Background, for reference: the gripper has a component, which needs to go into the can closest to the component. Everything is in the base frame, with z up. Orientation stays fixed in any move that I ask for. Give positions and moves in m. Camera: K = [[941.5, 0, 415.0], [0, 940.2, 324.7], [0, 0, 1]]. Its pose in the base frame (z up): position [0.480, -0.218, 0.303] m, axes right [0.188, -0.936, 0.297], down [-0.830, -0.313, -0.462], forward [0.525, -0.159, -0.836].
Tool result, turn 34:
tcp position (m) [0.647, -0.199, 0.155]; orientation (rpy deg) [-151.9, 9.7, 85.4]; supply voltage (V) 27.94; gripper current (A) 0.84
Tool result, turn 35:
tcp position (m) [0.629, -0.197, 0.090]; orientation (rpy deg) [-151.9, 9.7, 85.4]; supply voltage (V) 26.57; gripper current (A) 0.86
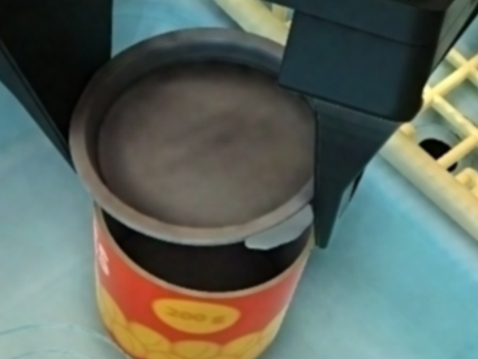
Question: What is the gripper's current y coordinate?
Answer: -0.197 m
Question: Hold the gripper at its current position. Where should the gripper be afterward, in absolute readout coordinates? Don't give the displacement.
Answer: [0.629, -0.197, 0.090]
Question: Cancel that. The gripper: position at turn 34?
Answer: [0.647, -0.199, 0.155]
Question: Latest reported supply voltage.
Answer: 26.57 V
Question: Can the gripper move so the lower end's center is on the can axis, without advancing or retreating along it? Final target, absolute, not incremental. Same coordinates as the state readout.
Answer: [0.631, -0.199, 0.090]
